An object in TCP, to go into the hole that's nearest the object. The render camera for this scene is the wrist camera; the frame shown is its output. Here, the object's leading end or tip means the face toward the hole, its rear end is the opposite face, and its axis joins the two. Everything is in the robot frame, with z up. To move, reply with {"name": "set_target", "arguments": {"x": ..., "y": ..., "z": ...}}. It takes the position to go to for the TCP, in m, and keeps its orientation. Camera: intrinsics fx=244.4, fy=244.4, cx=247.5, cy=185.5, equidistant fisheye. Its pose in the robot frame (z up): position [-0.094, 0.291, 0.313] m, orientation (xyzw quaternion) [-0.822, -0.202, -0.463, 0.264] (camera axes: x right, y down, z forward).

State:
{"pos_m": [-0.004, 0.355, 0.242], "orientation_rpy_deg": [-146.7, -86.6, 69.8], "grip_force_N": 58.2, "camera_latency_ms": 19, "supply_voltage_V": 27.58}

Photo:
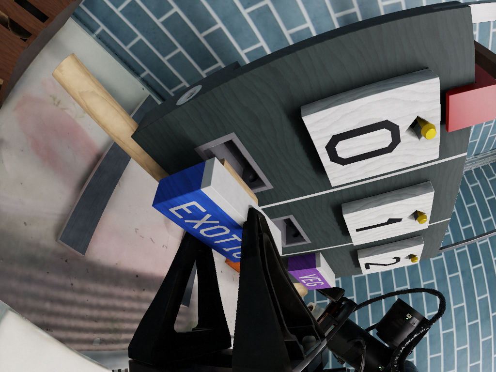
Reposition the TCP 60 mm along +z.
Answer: {"name": "set_target", "arguments": {"x": -0.004, "y": 0.355, "z": 0.302}}
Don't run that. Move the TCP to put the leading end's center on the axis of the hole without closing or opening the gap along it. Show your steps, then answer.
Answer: Now at [-0.004, 0.355, 0.242]
Move by [-0.001, 0.000, 0.004]
x: -0.004 - 0.001 = -0.005
y: 0.355 + 0.000 = 0.355
z: 0.242 + 0.004 = 0.246
Answer: {"name": "set_target", "arguments": {"x": -0.005, "y": 0.355, "z": 0.246}}
